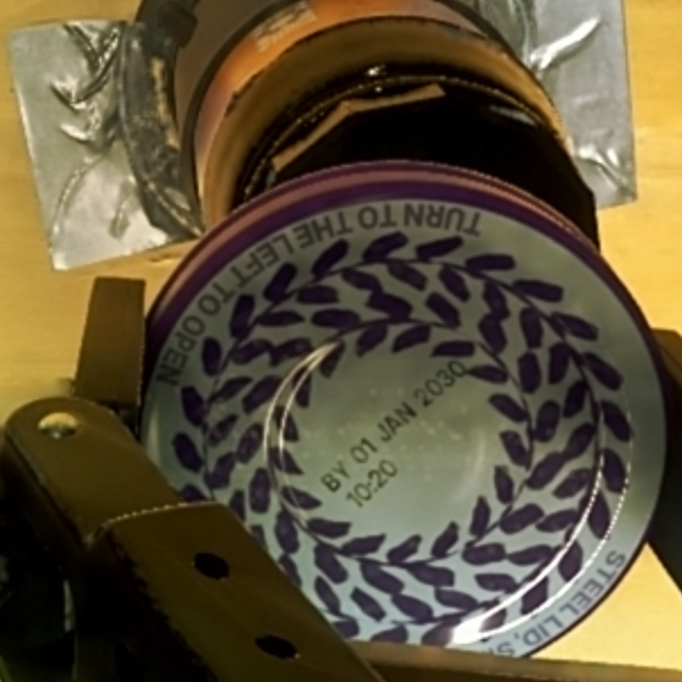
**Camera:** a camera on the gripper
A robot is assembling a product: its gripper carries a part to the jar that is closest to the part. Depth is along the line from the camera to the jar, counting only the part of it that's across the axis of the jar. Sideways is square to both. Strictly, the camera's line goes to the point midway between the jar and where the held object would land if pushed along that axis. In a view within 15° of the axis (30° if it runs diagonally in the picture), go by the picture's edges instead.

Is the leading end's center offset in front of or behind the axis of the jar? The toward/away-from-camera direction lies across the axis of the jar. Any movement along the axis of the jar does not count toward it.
In front
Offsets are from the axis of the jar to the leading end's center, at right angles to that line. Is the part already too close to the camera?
Yes
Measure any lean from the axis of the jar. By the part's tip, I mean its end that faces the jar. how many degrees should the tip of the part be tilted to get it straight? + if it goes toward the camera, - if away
+3°
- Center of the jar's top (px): x=423, y=269
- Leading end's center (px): x=387, y=414
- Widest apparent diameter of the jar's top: 361 px
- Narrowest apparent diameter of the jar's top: 326 px
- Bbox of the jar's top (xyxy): [243, 95, 604, 432]
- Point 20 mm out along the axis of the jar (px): x=451, y=322
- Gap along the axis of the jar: 49 mm
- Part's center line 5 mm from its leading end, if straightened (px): x=394, y=435
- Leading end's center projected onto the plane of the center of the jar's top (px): x=333, y=262
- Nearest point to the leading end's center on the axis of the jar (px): x=504, y=423
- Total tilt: 3 deg
